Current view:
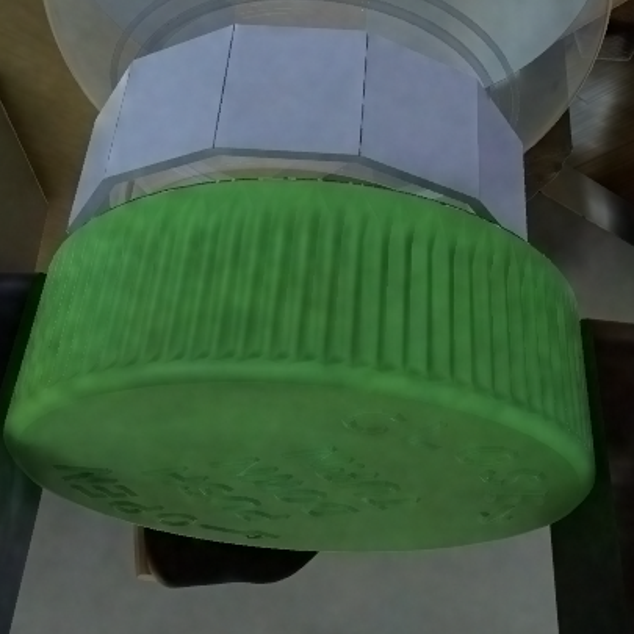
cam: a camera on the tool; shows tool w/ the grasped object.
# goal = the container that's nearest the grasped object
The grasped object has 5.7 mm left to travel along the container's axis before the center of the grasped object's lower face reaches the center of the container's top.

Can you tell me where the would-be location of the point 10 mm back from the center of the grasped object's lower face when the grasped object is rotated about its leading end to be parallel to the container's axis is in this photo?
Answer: [305, 408]
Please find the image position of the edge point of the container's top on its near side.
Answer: [307, 147]
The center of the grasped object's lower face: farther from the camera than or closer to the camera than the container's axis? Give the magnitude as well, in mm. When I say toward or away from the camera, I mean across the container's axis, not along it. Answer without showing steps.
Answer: 0.6 mm farther
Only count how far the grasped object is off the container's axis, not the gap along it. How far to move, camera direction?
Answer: 0.6 mm toward the camera.
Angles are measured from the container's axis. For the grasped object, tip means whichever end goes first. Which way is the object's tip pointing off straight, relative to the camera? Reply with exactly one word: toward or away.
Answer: away
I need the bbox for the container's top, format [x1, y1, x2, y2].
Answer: [67, 147, 527, 355]
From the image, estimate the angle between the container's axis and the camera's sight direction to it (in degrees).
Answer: 64
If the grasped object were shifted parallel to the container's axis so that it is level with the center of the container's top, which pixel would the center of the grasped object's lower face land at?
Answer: [317, 276]
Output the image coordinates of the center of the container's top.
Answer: [298, 271]
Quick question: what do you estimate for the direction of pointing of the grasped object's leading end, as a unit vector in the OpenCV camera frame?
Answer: [0.05, -0.81, 0.58]
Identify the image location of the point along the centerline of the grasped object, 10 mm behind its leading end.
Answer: [305, 406]
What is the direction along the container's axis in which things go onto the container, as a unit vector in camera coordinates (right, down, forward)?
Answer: [0.06, -0.83, 0.55]
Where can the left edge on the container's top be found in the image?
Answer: [69, 250]
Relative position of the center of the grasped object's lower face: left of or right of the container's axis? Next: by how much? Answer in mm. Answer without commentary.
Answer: 2.3 mm right
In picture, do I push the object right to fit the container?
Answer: No
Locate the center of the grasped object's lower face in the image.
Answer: [313, 321]
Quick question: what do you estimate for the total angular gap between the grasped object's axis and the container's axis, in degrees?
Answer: 2
